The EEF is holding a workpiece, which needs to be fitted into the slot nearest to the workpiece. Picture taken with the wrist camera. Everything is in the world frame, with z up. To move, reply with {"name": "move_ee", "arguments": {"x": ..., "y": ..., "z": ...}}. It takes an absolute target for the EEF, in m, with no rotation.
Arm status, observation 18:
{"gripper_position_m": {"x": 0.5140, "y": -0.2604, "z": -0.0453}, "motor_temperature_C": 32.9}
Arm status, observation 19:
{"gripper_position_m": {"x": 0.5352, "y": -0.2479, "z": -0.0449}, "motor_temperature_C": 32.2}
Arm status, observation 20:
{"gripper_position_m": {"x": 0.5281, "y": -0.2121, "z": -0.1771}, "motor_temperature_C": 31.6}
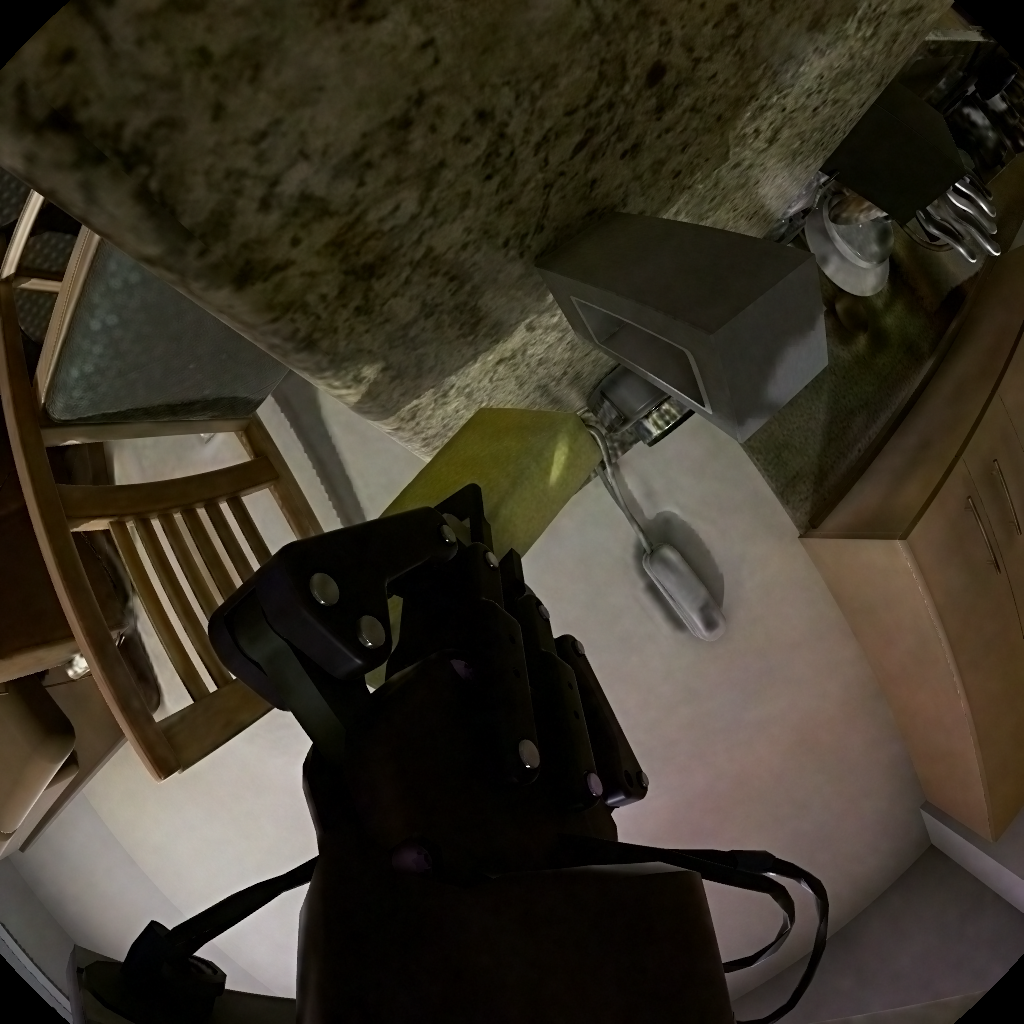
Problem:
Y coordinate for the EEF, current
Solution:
-0.2121 m
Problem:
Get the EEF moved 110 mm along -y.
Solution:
{"name": "move_ee", "arguments": {"x": 0.5281, "y": -0.3221, "z": -0.1771}}
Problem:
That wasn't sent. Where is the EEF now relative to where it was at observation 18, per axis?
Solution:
{"x": 0.0141, "y": 0.0483, "z": -0.1318}
